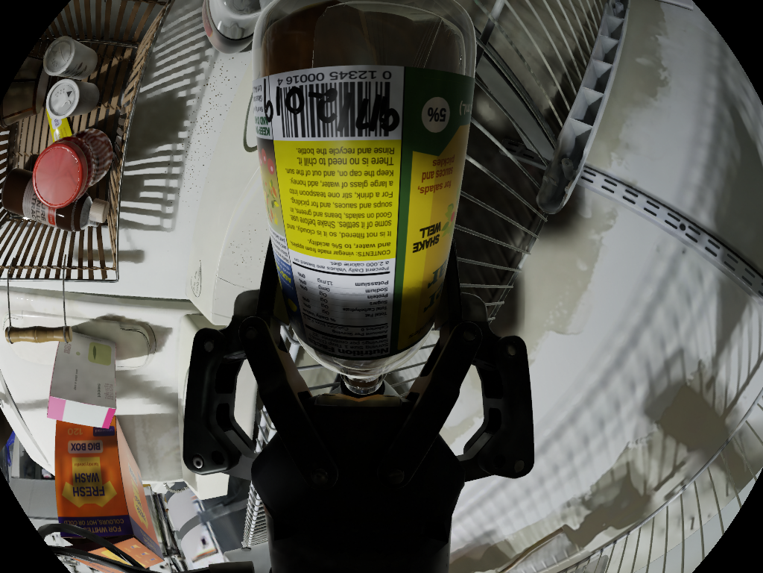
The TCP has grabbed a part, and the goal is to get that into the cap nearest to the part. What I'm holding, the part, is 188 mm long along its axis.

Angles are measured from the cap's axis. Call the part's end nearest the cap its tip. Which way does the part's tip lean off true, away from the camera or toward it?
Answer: Away
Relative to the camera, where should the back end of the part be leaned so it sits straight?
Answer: Away from the camera
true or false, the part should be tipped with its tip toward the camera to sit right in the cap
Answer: true
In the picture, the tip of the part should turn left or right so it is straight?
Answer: left
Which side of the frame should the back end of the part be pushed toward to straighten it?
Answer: Right
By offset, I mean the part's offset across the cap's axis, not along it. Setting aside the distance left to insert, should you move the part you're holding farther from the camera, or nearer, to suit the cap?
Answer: Farther
